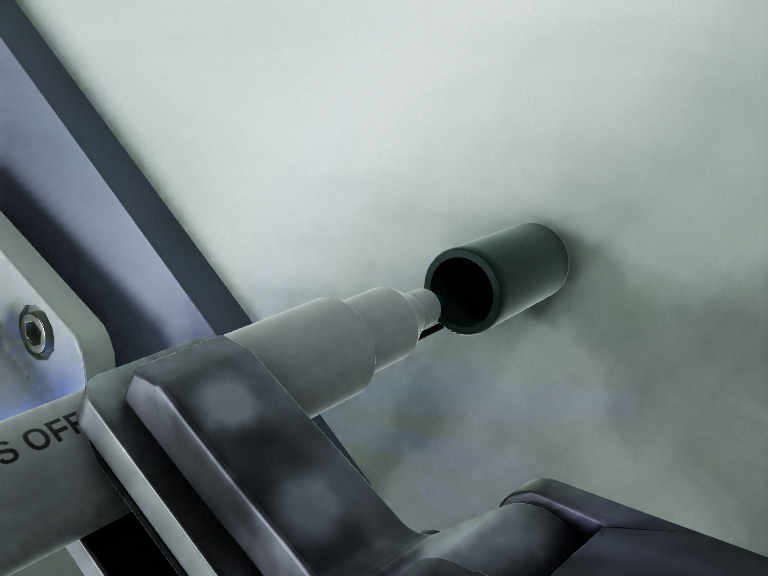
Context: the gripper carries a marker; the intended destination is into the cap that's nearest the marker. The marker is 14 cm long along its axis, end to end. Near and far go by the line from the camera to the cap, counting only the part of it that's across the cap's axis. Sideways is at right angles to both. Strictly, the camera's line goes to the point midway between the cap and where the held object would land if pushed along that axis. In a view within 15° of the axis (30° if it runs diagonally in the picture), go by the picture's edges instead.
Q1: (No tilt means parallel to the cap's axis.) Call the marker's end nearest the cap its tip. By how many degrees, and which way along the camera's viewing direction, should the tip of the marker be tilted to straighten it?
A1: 4° away from the camera
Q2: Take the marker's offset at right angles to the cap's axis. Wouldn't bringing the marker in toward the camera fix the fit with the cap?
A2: Yes
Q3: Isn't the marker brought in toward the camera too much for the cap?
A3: No
